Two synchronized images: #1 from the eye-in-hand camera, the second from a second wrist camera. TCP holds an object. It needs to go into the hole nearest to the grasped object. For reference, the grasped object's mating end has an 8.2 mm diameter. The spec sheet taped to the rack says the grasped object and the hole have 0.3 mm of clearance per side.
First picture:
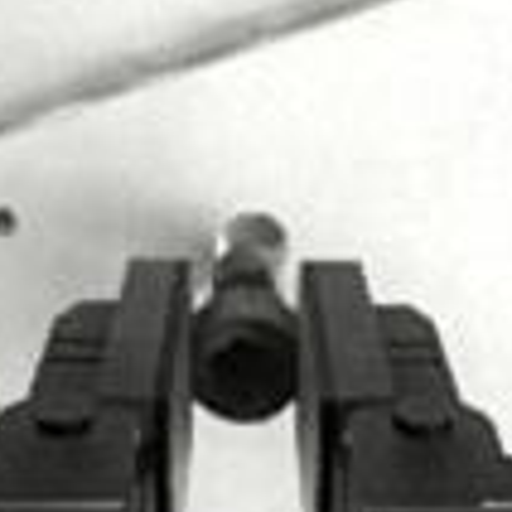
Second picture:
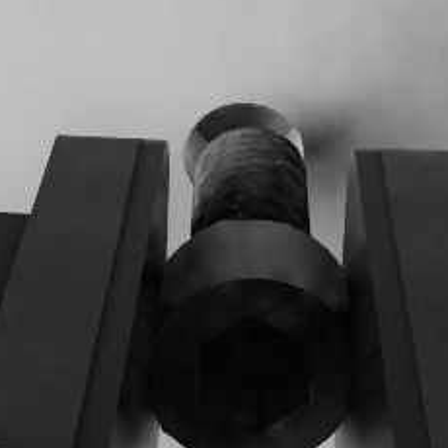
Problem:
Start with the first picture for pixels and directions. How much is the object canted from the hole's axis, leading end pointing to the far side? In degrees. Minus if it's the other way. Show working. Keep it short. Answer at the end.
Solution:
Leading end at (249, 272)
20 mm back along its center line: (245, 339)
If it were straight, that would be at (245, 331)
The difference has a component of 8.6 px to the far side
At about 8.6 px/mm, that's 8.6 / 8.6 = 1.0 mm
Its tail end leans asin(1.0 / 20) = 3° that way, so its leading end points to the near side
So: -3
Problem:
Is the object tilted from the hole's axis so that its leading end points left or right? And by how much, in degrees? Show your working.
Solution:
Leading end at (249, 272)
20 mm back along its center line: (245, 339)
If it were straight, that would be at (245, 331)
The difference has a component of 0.6 px right
At about 9.24 px/mm, that's 0.6 / 9.24 = 0.1 mm
Its tail end leans asin(0.1 / 20) = 0° that way
So: 0°
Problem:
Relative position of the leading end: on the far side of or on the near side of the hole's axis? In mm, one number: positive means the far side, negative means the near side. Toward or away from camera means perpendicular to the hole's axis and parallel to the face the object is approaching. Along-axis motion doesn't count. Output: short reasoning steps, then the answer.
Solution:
The first picture: leading end at (249, 272), hole at (253, 246)
The second picture: leading end at (250, 174), hole at (244, 157)
Let g be the gap along the axis, d the offset away from the first picture's camera, and s the offset to the right in the first picture
s ≈ -0.3 mm
In the first picture it looks 3.3 mm out along the axis: 0.3 g + 0.95 d = 3.3
In the second picture it looks 1.3 mm out along the axis: 0.45 g - 0.89 d - 0.07 s = 1.3
Solving: g = 6.0 mm, d = 1.6 mm
So: 1.6
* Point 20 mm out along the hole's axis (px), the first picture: (250, 299)
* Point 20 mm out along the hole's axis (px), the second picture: (244, 294)
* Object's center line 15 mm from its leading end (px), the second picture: (251, 270)
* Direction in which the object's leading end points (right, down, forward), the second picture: [-0.05, -0.27, 0.96]
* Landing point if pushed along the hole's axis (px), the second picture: (250, 139)
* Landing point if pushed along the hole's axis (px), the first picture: (249, 257)
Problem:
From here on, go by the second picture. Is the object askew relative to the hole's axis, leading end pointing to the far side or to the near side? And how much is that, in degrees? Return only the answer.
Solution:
Far side, 3°
